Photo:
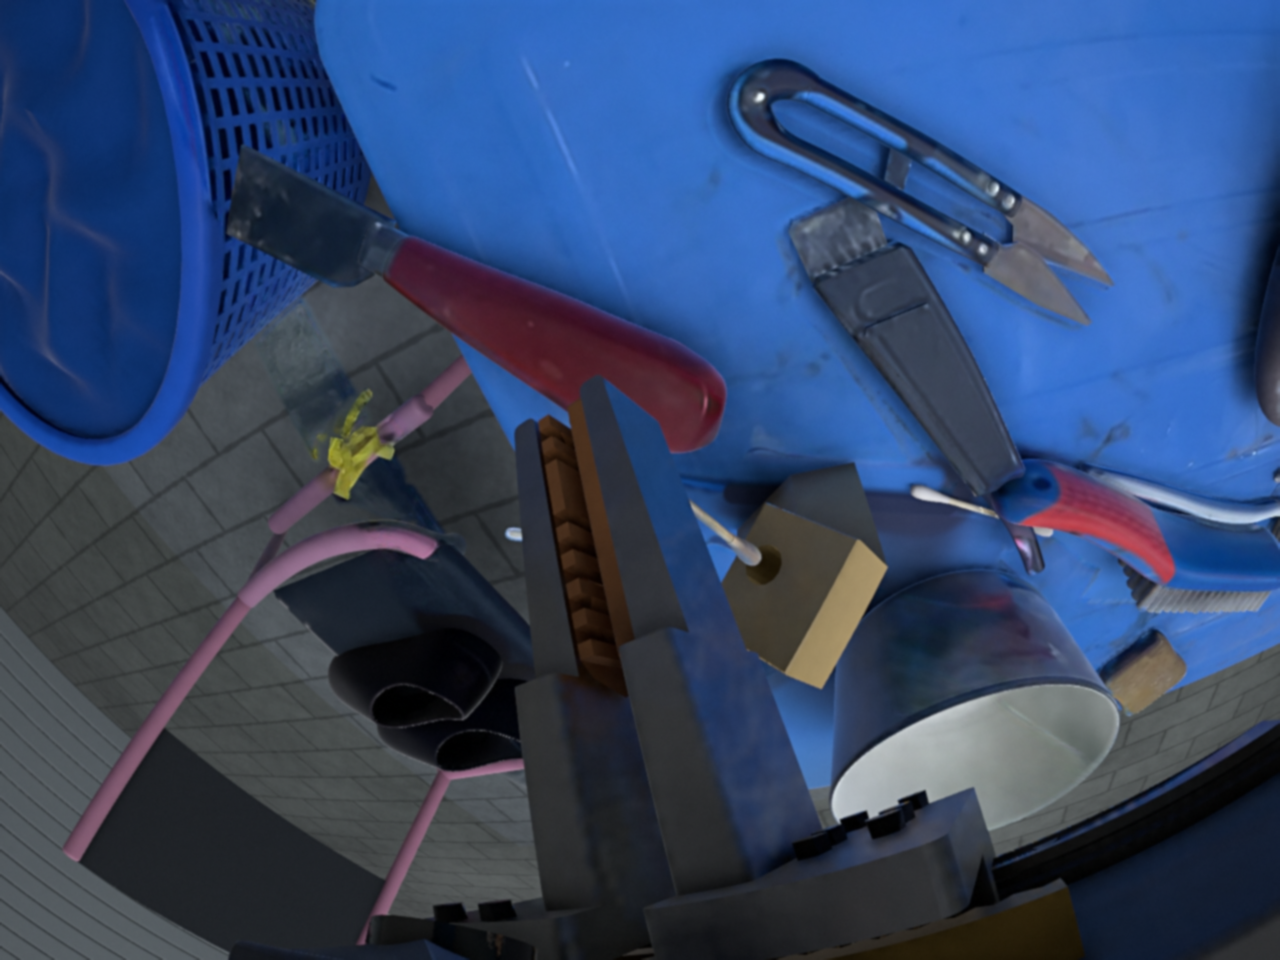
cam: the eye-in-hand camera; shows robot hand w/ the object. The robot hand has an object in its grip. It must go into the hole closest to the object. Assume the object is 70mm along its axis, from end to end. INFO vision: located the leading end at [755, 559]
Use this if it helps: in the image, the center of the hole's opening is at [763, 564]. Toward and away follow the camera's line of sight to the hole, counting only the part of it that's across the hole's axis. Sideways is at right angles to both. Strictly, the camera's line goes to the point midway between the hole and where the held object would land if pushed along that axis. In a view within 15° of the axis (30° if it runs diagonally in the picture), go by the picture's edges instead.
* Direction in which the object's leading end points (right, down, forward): [0.53, 0.41, 0.74]
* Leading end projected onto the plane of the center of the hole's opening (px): [770, 568]
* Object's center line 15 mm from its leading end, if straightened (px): [721, 536]

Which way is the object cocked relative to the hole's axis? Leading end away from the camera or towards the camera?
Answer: Away

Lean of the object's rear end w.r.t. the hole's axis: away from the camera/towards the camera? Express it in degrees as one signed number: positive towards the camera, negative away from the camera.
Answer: 8

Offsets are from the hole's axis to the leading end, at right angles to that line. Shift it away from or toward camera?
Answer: Away
